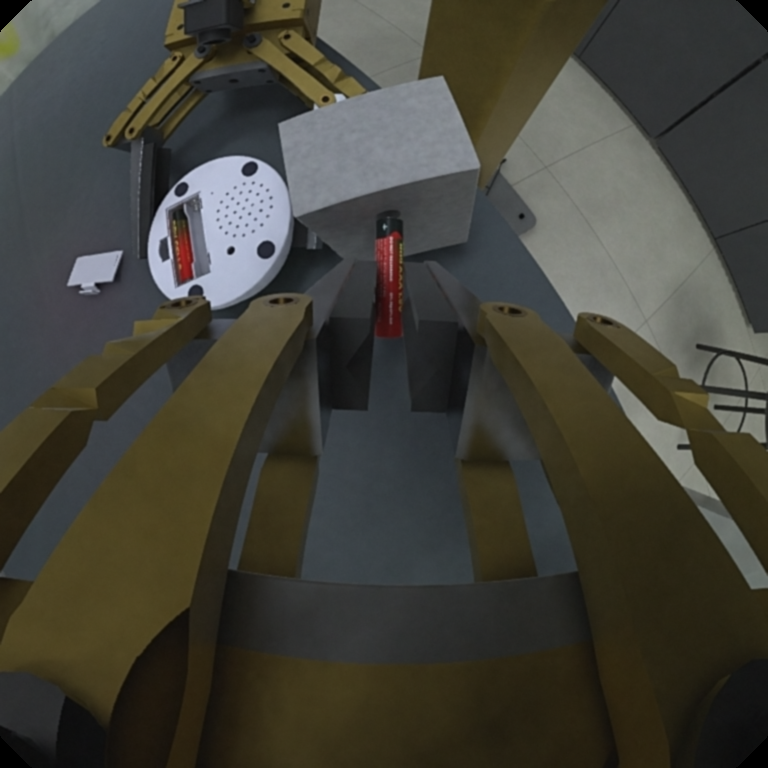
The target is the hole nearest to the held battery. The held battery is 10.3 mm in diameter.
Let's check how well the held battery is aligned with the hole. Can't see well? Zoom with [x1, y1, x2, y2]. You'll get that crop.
[320, 170, 470, 320]
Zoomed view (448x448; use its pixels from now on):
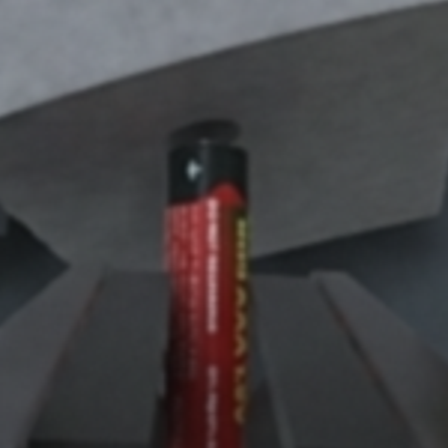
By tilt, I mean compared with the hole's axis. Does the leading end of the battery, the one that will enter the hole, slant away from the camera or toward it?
toward
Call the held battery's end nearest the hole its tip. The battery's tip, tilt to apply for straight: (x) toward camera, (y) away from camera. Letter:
y
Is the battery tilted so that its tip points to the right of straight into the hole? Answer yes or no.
yes
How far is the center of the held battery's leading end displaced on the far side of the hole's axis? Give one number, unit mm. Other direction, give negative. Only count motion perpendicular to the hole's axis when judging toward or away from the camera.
-8
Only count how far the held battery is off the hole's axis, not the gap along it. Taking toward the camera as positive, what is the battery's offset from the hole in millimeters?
8 mm
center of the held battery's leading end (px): [207, 143]
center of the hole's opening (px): [200, 138]
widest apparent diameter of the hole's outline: 86 px
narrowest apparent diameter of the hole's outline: 32 px
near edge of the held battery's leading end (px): [203, 133]
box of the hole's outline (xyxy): [159, 119, 242, 156]
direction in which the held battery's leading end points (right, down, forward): [0.01, -0.97, -0.23]
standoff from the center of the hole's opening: 4 mm
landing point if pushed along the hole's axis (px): [199, 113]
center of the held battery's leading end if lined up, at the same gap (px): [208, 167]
